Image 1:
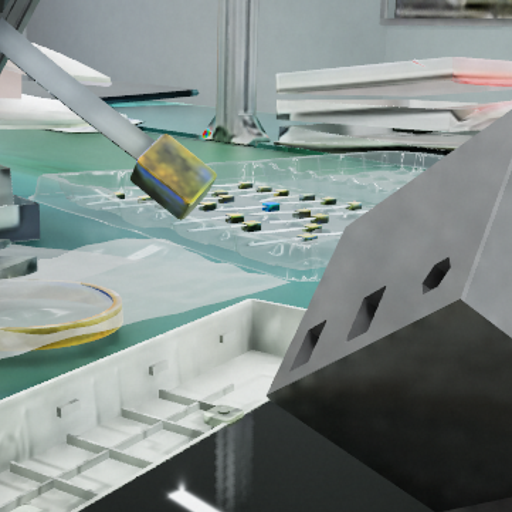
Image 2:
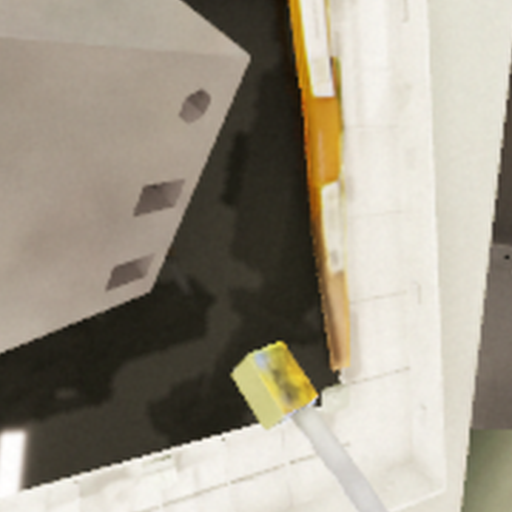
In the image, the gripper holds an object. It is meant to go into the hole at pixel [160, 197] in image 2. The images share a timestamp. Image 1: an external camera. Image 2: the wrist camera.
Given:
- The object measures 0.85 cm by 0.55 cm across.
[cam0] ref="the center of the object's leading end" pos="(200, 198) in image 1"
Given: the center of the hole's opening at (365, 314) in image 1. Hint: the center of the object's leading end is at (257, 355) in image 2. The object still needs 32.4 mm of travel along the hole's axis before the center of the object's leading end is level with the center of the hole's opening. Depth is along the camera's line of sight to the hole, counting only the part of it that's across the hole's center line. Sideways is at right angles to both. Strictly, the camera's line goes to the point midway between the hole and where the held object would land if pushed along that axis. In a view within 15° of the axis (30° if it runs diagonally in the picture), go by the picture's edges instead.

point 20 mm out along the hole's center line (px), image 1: (270, 244)
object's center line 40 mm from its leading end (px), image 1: (12, 46)
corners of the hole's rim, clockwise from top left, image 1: (364, 297), (387, 284), (367, 331), (344, 343)
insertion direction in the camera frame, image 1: [0.79, 0.56, 0.25]
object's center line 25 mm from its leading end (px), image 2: (340, 489)
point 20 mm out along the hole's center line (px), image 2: (238, 268)
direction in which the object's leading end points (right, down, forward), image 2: [-0.57, -0.78, 0.25]
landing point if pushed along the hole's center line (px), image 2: (128, 233)
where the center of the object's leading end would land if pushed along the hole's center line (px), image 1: (350, 307)

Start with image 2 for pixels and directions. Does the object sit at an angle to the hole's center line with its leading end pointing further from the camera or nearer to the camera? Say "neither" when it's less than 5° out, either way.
neither

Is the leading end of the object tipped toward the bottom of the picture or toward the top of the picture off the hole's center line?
up

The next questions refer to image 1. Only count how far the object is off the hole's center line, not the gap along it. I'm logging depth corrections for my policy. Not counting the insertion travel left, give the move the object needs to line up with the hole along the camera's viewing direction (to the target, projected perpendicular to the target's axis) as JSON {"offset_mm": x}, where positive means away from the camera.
{"offset_mm": -8.6}

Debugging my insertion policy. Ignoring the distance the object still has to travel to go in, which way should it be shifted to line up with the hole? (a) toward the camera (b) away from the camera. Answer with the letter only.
a
